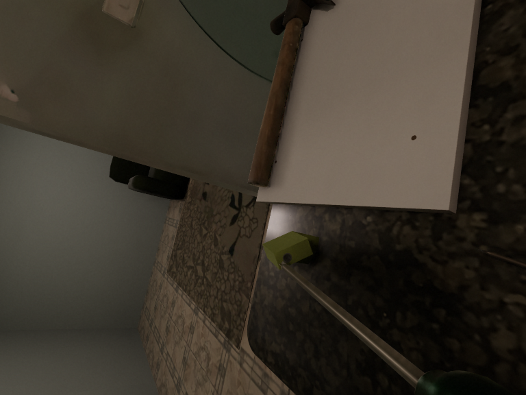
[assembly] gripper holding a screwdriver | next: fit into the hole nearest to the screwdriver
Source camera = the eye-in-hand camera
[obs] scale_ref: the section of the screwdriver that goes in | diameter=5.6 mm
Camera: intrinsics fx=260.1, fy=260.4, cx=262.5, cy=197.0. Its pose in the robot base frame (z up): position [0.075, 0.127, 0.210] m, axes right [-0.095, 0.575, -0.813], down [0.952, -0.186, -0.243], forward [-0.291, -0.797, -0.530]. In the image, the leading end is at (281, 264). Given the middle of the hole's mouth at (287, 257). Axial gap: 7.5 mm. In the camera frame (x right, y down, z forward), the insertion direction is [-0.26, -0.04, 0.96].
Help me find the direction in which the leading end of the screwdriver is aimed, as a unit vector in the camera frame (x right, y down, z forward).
[-0.26, -0.03, 0.96]
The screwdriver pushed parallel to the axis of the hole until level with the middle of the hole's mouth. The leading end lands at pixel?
(278, 261)
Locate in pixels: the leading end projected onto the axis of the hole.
(290, 260)
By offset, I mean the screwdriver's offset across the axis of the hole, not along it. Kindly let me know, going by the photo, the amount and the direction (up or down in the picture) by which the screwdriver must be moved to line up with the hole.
Up, 3 mm
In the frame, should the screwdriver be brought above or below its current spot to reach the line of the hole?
Above
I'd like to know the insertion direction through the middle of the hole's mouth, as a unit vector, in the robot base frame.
[-0.30, -0.91, -0.29]
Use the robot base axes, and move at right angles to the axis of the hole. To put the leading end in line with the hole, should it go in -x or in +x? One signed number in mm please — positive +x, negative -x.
-4
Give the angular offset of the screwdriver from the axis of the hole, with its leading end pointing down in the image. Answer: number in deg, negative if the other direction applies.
+1
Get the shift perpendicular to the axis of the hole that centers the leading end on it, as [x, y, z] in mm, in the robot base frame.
[-3.8, 3.3, -6.5]
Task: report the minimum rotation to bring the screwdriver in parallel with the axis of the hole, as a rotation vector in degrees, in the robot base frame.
[0, 0, -1]
